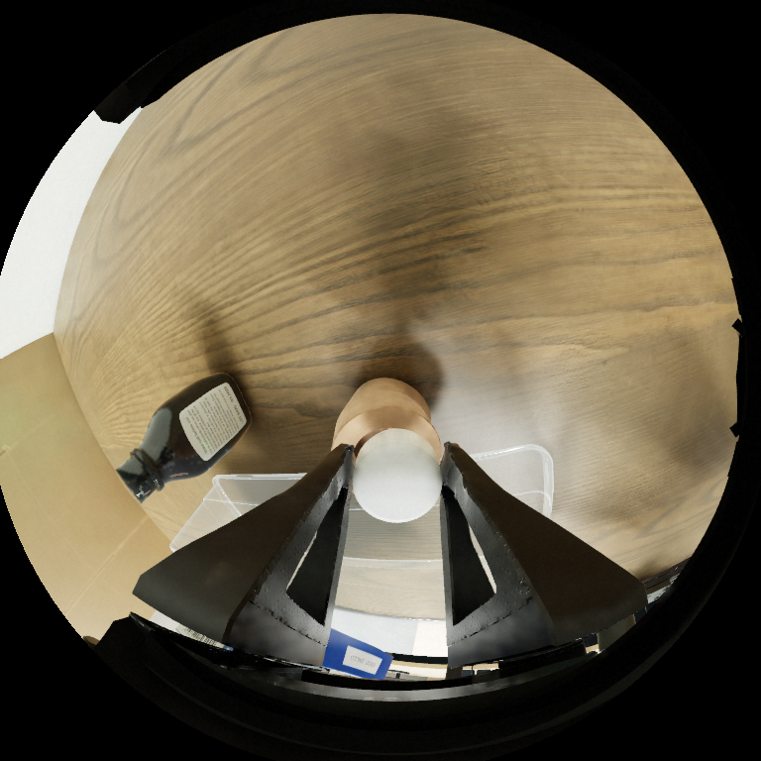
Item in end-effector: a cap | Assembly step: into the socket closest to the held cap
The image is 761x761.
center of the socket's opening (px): [387, 459]
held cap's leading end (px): [396, 463]
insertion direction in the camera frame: [-0.07, -0.25, 0.97]
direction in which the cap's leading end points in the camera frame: [0.04, -0.05, 1.00]
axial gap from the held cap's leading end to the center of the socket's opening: 15.5 mm
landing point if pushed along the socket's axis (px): [392, 445]
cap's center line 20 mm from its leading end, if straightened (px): [404, 495]
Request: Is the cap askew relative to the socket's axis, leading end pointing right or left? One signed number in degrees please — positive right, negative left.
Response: 4
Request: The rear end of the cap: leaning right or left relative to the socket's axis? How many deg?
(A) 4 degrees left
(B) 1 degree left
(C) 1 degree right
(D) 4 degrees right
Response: A
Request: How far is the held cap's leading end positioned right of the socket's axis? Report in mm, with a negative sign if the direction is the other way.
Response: 3.6
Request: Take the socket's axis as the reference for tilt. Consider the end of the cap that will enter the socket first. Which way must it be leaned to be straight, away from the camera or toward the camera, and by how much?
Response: Toward the camera, 13°
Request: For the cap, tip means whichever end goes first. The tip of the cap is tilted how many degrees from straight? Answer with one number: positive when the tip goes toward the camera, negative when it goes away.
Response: -13°
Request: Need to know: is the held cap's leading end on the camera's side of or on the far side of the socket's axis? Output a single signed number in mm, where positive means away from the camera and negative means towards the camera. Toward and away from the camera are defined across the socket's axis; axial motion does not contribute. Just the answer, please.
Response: -6.4
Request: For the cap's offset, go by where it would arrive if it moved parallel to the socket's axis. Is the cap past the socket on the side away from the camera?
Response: No
